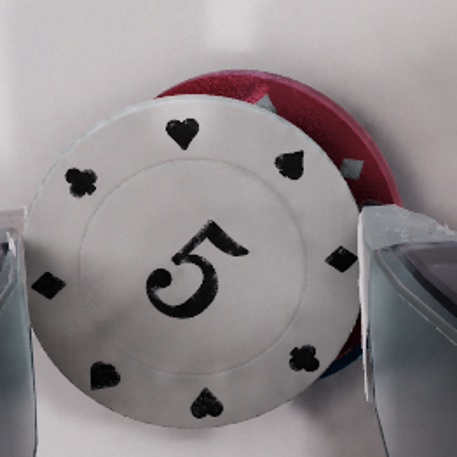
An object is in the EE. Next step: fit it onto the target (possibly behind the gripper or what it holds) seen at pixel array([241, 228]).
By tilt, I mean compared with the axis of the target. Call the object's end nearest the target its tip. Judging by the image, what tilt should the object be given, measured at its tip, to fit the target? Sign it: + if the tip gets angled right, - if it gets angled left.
23.5°
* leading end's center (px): (193, 260)
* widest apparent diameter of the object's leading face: 340 px
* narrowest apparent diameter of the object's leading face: 321 px
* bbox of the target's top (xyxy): [100, 72, 401, 374]
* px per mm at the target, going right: 7.8
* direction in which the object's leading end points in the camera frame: [-0.02, -0.18, 0.98]
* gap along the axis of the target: 9.8 mm
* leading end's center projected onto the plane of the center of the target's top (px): (223, 231)
